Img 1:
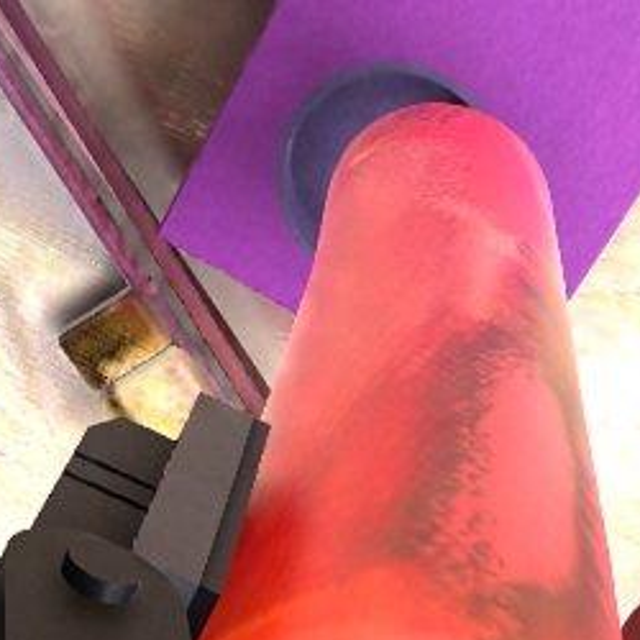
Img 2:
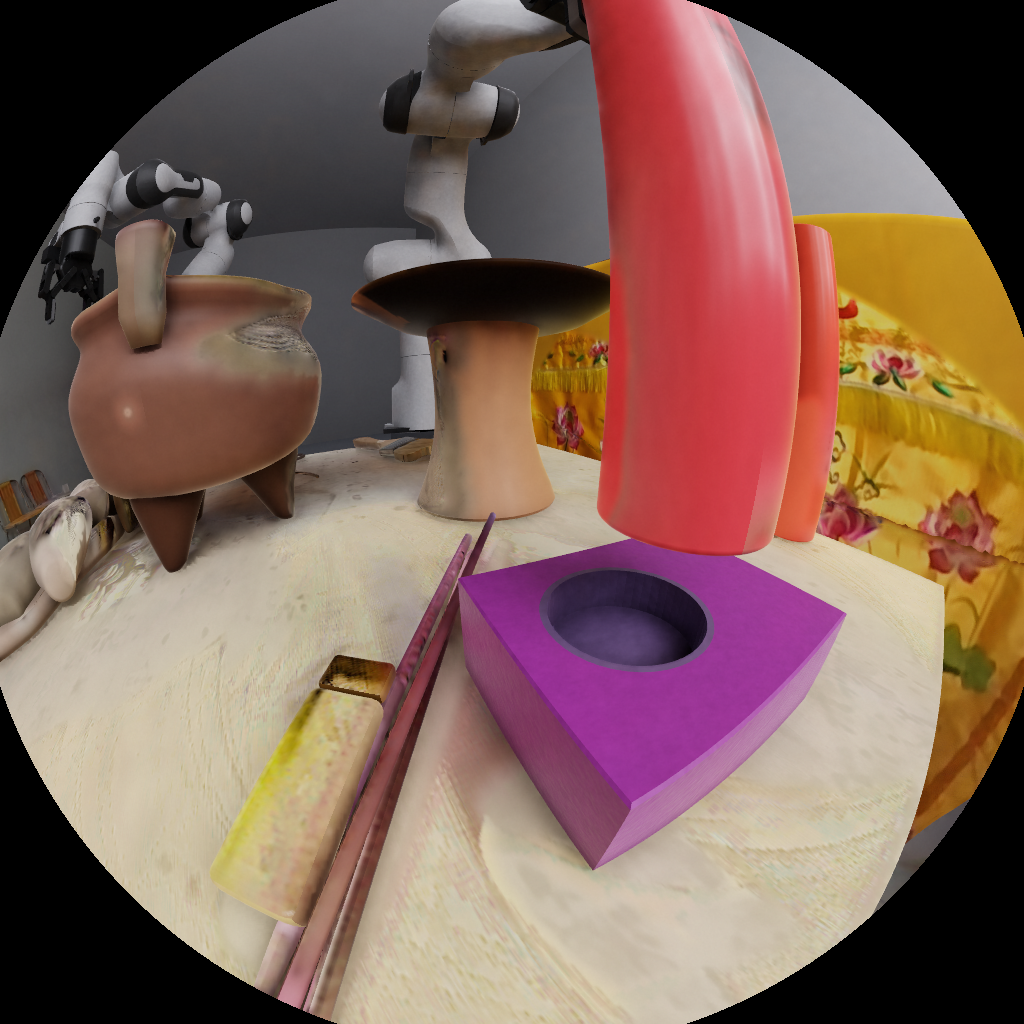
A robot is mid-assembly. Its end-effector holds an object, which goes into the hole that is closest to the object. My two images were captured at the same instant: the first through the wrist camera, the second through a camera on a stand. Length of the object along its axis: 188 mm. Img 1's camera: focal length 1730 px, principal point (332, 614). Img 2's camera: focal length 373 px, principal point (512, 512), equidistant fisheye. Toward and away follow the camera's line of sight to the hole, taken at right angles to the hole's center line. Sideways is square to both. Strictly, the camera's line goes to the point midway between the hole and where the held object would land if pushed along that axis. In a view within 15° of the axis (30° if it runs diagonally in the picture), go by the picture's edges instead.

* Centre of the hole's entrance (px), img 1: (391, 181)
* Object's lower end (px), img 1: (438, 215)
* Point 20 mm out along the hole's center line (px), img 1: (385, 212)
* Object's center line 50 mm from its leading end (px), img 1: (426, 306)
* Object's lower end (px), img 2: (684, 519)
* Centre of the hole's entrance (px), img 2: (628, 609)
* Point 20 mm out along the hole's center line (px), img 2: (640, 530)
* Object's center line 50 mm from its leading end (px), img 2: (698, 268)
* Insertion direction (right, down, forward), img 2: [0.00, 0.94, 0.34]
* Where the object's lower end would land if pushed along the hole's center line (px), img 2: (665, 618)
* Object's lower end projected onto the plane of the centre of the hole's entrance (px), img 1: (442, 177)

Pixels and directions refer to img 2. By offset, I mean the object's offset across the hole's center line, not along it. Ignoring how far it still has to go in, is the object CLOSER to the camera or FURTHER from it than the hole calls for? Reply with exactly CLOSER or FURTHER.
CLOSER

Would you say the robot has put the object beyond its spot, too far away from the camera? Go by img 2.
No

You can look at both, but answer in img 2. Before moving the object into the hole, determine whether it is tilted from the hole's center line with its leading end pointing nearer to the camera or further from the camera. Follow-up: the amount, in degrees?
Nearer, 1°

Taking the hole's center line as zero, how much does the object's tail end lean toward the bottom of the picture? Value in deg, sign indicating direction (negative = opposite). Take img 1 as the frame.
-1

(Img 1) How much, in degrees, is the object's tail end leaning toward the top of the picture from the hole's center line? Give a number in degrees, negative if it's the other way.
1

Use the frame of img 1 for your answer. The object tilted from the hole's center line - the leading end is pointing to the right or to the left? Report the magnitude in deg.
0°

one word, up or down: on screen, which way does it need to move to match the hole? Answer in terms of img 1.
down

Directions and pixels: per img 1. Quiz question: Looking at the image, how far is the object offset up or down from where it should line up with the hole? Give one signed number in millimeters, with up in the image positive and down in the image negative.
+0.9 mm
